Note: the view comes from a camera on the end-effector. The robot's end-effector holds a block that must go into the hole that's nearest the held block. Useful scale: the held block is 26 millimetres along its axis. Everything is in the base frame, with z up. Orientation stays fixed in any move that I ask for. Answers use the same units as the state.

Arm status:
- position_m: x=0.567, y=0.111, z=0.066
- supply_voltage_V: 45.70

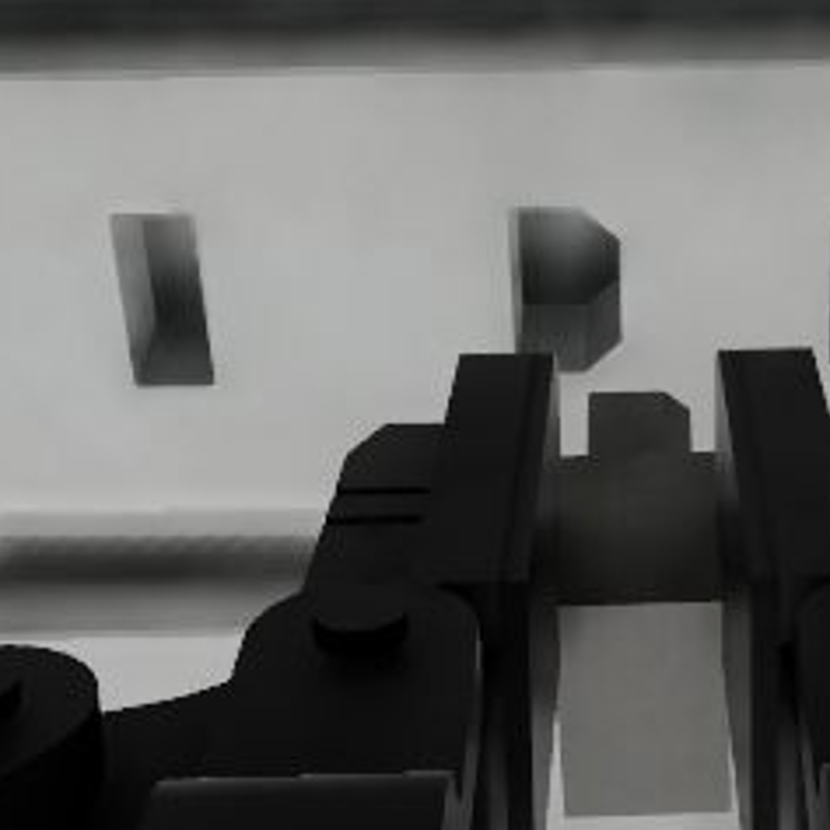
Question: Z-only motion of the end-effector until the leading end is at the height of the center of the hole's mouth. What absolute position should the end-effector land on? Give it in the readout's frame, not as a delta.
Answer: x=0.567, y=0.111, z=0.038
